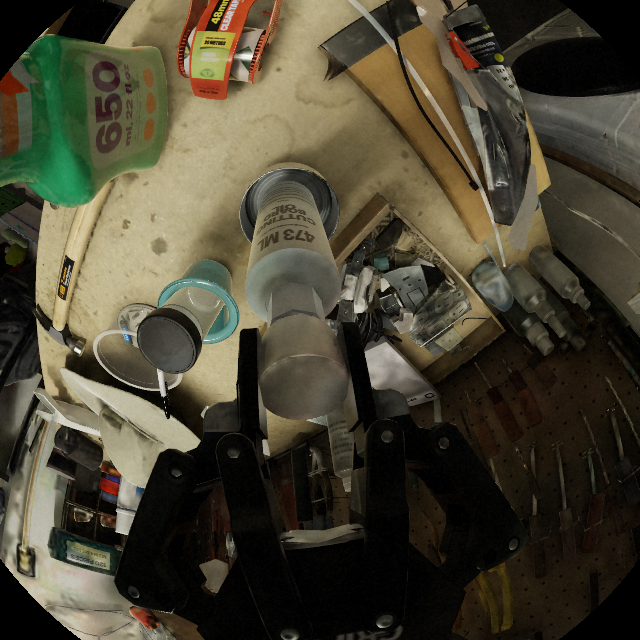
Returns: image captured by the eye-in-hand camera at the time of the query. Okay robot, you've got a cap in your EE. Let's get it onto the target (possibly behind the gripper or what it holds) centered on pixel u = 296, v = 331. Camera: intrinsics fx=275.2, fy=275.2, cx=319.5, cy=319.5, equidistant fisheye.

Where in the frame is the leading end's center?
(298, 348)
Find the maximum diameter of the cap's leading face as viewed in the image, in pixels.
77 px
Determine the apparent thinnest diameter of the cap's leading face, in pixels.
62 px
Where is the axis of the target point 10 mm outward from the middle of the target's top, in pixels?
(298, 348)
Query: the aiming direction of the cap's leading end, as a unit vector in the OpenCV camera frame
[-0.13, -0.51, 0.85]
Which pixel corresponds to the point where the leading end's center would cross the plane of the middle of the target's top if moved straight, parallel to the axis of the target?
(297, 329)
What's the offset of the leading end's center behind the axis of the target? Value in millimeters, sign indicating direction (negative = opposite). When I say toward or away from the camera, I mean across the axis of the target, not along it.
-1.6
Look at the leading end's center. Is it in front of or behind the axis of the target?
In front
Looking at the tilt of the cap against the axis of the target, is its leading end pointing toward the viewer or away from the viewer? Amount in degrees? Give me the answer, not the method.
Away, 12 degrees
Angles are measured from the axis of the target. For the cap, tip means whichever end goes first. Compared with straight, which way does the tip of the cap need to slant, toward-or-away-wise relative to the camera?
Toward the camera
